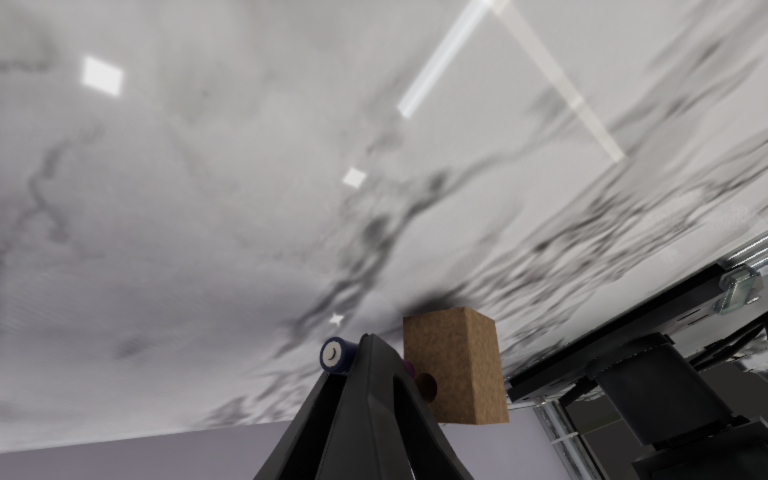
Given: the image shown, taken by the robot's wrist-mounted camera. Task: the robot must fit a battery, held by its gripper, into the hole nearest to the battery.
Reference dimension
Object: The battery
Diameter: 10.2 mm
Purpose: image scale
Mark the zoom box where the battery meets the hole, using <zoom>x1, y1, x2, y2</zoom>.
<zoom>350, 330, 450, 430</zoom>
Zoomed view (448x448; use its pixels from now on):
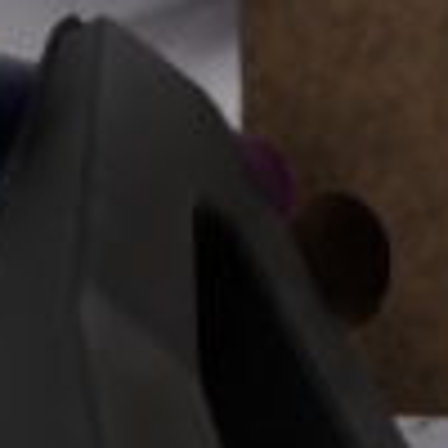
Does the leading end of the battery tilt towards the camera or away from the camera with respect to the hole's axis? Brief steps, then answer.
If it were straight, the battery would be seen about 36° from end-on
It's seen about 31° from end-on
Its back end leans 36 - 31 = 5° towards the camera, so its leading end points away from the camera
=> away
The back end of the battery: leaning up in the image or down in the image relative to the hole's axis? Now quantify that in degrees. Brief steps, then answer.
Leading end at [245, 196]
30 mm back along its center line: [38, 139]
If it were straight, that would be at [5, 165]
The difference has a component of 28.6 px up in the image
At about 14.87 px/mm, that's 28.6 / 14.87 = 1.9 mm
Its back end leans asin(1.9 / 30) = 4° that way, so its leading end points down in the image
=> up, 4°
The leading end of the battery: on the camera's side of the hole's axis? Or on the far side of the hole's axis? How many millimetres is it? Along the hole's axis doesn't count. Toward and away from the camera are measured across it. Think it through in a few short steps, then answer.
Leading end at [245, 196], hole at [334, 260]
Gap along the axis ≈ 2.7 mm
Pushed straight in, it lands at [263, 198]
Its miss has a component of 74.5 px away from the camera
Scale that way ≈ 9.75 px/mm
Offset = 74.5 / 9.75 = 7.6 mm
=> far side, 7.6 mm
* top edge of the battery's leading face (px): [251, 134]
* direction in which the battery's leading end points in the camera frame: [0.54, 0.44, 0.72]
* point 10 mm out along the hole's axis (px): [266, 255]
